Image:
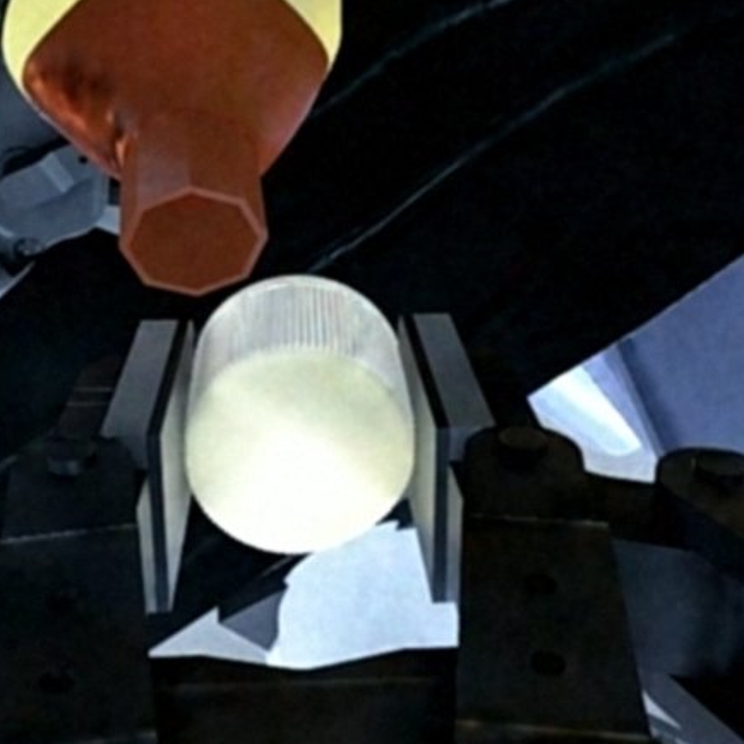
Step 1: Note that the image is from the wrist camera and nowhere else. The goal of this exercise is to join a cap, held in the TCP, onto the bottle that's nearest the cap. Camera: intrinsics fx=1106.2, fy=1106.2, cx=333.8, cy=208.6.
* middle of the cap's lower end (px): (299, 371)
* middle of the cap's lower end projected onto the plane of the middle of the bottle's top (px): (279, 237)
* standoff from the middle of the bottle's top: 30.0 mm
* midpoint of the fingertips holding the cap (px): (297, 400)

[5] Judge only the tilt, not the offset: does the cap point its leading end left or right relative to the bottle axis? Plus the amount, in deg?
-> right, 4°

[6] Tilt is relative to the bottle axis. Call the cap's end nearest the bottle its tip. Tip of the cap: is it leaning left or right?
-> Right.
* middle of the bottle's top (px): (194, 243)

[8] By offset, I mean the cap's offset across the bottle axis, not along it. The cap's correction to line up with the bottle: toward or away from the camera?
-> Toward

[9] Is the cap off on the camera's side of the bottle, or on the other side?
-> the other side
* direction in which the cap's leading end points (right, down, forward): [-0.04, -0.28, 0.96]
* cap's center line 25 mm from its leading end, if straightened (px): (320, 514)

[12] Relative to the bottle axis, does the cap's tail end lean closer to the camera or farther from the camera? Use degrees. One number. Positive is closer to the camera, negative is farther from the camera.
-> 24

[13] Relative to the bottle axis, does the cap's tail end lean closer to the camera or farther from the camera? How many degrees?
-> closer, 24°
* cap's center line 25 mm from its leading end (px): (301, 454)
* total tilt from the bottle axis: 24°
